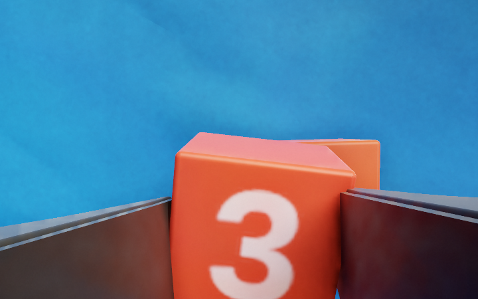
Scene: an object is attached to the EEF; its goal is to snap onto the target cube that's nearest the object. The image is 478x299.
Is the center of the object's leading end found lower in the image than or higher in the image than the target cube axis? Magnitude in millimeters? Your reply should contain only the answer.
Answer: 1.1 mm higher
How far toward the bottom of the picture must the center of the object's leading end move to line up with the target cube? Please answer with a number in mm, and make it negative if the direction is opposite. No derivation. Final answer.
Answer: 1.1
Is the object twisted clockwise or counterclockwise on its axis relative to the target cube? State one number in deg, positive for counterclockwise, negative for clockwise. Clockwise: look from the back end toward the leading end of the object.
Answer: -7
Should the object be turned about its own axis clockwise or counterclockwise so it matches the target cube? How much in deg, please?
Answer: 7 degrees counterclockwise
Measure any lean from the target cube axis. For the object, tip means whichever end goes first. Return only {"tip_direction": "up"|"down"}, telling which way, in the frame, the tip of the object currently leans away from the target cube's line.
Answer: {"tip_direction": "up"}
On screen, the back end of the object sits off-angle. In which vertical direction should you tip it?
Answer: Up
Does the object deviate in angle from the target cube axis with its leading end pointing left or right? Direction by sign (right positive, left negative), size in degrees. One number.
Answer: 7
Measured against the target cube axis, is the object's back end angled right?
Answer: no
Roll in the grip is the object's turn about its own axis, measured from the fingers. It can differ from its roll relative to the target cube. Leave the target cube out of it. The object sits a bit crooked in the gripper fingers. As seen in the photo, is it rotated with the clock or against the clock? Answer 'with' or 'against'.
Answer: with
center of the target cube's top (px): (321, 202)
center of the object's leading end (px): (254, 201)
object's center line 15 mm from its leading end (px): (254, 221)
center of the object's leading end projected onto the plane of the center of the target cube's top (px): (252, 198)
